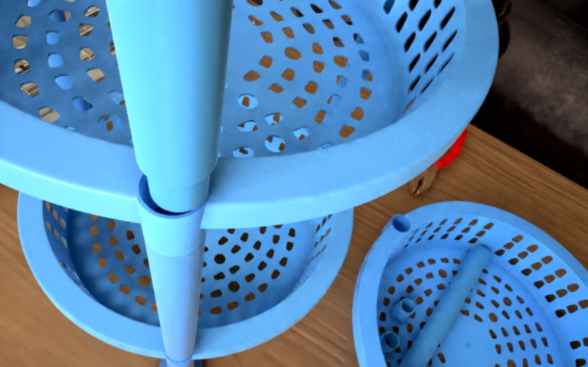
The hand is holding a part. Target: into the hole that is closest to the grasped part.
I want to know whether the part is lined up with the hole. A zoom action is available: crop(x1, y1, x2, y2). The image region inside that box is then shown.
crop(90, 40, 310, 260)
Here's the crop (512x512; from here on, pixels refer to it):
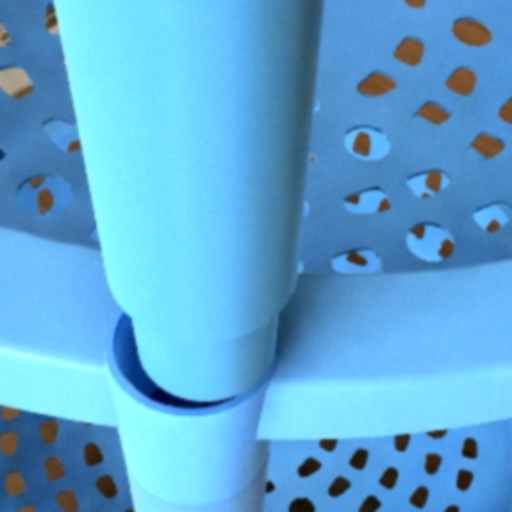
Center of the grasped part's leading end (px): [207, 344]
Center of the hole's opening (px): [193, 341]
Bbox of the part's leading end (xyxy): [137, 289, 275, 404]
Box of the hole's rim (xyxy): [115, 280, 269, 406]
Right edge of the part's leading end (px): [275, 342]
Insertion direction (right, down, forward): [-0.21, 0.52, 0.83]
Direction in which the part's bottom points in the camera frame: [-0.20, 0.51, 0.84]
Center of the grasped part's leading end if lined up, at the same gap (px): [193, 335]
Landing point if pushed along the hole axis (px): [207, 350]
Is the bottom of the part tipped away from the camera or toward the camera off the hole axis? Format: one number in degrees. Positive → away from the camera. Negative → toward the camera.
+1
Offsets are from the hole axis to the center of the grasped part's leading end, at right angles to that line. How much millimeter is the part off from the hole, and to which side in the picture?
1.7 mm to the right
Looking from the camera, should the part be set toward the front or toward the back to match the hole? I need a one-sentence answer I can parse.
It should be set toward the back.
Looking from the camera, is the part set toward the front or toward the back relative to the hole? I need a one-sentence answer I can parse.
It is set toward the front.
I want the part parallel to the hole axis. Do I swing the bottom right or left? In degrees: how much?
Left, 1 deg
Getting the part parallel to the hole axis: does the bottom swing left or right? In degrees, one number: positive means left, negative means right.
+1
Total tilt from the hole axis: 1 deg
